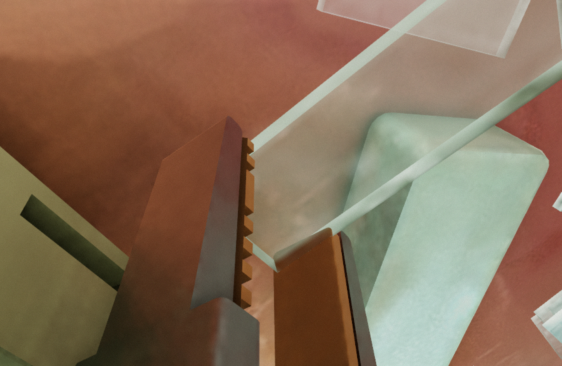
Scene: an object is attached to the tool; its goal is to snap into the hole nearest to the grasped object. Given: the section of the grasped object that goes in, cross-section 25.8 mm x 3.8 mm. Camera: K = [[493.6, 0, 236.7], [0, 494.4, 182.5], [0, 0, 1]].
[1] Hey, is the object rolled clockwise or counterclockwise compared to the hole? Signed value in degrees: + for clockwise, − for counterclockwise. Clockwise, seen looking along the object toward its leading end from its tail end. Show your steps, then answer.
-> Across its leading end, its midline runs from [189, 196] to [276, 267]
Matched to the hole, that would run from [189, 195] to [276, 267]
So it's rolled about 1° counterclockwise
Final answer: -1

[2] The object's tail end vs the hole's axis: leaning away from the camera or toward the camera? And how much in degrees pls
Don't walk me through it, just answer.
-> Away, 8°

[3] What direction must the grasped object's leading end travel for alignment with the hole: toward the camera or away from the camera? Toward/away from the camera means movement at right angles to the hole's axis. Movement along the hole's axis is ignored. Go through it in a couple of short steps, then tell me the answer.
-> Leading end at [236, 234], hole at [83, 250]
Gap along the axis ≈ 21.8 mm
Pushed straight in, it lands at [149, 264]
Its miss has a component of 57.9 px away from the camera
Scale that way ≈ 3.49 px/mm
Offset = 57.9 / 3.49 = 16.6 mm
Final answer: Toward

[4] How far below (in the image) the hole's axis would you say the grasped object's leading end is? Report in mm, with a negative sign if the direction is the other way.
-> 6.9

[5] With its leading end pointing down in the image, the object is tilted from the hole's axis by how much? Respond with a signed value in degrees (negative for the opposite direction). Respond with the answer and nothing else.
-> 16

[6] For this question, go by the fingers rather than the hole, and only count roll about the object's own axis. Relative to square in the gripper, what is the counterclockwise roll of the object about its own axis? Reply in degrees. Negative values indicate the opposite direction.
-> 1
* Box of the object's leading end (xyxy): [189, 189, 278, 273]
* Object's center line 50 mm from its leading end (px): [468, 60]
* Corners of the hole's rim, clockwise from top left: [31, 193], [134, 279], [128, 300], [19, 214]
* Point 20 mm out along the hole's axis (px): [169, 216]
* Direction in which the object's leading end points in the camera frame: [-0.76, 0.59, 0.28]
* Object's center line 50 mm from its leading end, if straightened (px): [520, 135]
